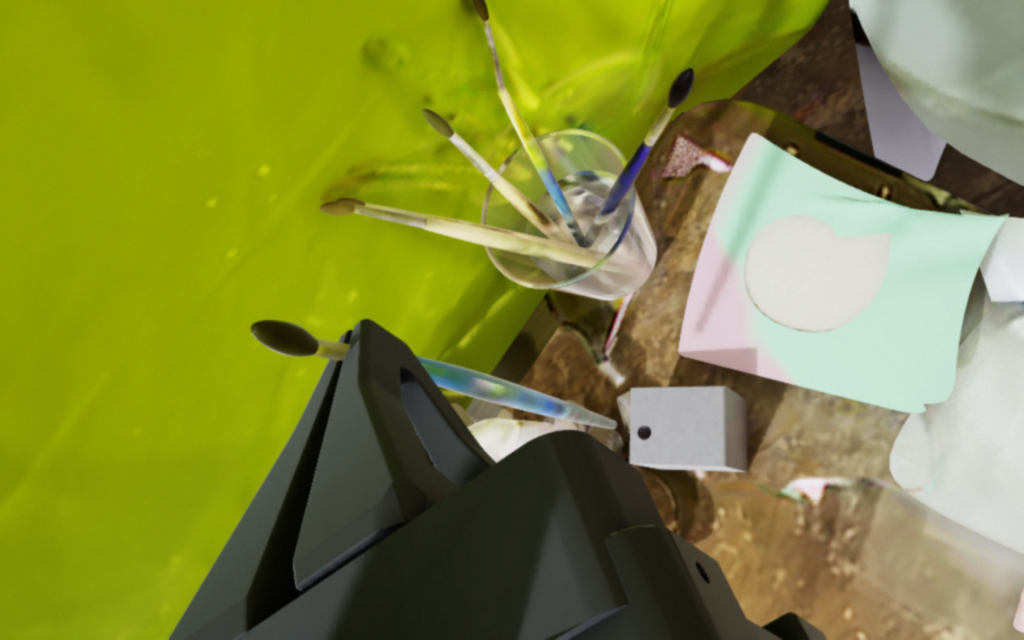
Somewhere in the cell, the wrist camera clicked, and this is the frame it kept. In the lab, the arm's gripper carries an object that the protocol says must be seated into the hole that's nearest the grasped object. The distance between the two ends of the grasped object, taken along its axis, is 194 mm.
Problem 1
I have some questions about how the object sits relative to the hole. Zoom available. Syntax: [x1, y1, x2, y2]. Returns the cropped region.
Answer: [570, 370, 680, 480]
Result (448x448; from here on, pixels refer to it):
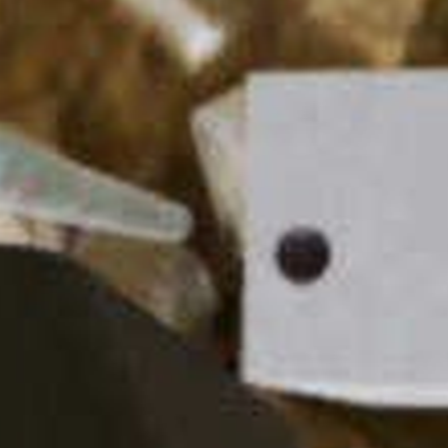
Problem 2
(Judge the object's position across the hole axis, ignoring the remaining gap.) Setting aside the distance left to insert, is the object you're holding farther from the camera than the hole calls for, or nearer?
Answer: Farther
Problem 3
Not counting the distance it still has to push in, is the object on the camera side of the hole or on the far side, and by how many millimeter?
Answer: On the far side, 3.2 mm.
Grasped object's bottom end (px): x=174, y=223
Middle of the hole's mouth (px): x=302, y=254
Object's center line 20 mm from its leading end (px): x=103, y=204
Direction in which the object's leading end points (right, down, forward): [0.44, 0.21, 0.87]
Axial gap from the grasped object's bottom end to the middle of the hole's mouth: 30.1 mm
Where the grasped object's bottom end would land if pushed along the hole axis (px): x=272, y=252
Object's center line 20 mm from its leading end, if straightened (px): x=100, y=201
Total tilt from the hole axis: 1.3 degrees
